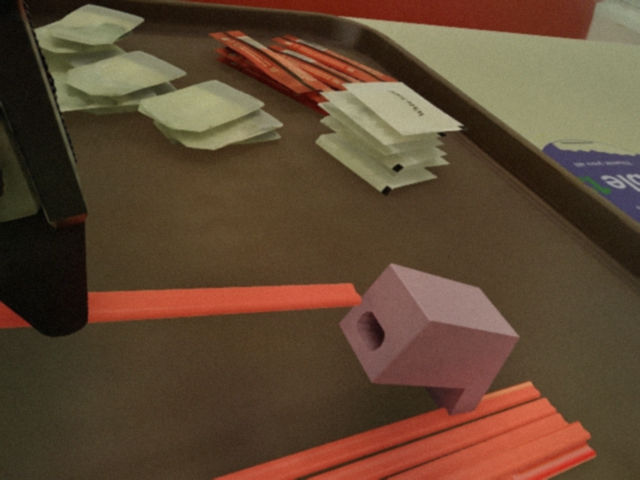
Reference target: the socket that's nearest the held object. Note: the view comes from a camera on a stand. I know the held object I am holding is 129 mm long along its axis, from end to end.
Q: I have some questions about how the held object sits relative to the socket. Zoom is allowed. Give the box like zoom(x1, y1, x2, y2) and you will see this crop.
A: zoom(260, 170, 490, 400)
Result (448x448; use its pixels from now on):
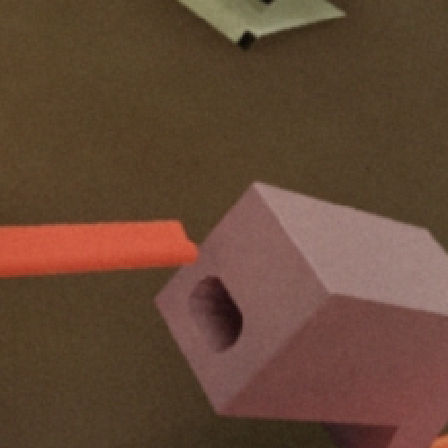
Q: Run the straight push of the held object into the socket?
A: No. Swing the held object's back end 11° up in the image and 8° toward the camera, pivoting on its leading end. Move the held object 8 mm down in the image and 2 mm away from the camera. Then slide it straight in.
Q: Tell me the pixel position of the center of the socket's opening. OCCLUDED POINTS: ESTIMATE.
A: [214, 313]
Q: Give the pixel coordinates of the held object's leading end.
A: [184, 242]
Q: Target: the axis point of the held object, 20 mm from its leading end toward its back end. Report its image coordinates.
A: [48, 249]
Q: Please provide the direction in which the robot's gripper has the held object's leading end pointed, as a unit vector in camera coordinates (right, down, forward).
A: [0.83, 0.02, 0.56]
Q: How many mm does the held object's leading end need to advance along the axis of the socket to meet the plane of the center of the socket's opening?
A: 10 mm
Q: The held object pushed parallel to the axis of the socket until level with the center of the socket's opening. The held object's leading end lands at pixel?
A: [234, 252]
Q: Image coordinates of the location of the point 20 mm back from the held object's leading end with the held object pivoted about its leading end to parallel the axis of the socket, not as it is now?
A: [65, 217]
